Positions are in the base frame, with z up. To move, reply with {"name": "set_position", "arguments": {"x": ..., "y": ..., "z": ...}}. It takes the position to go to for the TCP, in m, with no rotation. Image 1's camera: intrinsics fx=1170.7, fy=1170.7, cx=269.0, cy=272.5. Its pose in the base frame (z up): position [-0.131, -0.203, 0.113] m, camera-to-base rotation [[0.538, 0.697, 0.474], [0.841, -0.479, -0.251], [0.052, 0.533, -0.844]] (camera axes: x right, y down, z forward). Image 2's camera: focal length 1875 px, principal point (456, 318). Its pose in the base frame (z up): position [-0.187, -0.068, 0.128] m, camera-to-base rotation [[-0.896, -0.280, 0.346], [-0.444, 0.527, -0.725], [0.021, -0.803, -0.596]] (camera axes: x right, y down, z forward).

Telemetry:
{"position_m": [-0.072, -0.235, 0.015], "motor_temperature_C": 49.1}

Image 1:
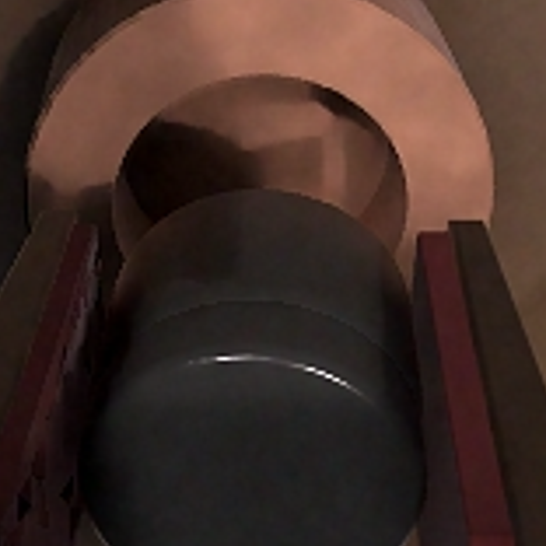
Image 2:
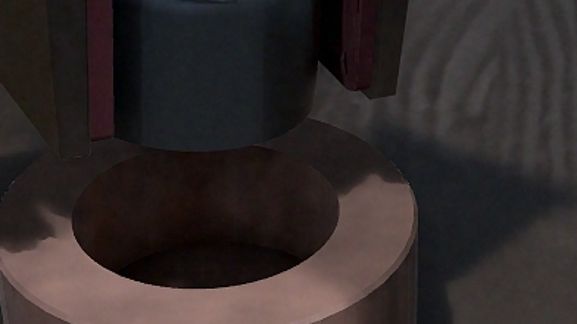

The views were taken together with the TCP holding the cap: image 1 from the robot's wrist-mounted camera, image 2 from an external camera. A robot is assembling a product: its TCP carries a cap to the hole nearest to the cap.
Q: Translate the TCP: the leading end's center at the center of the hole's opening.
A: {"name": "set_position", "arguments": {"x": -0.075, "y": -0.232, "z": -0.001}}
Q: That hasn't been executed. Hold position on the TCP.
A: {"name": "set_position", "arguments": {"x": -0.072, "y": -0.235, "z": 0.015}}
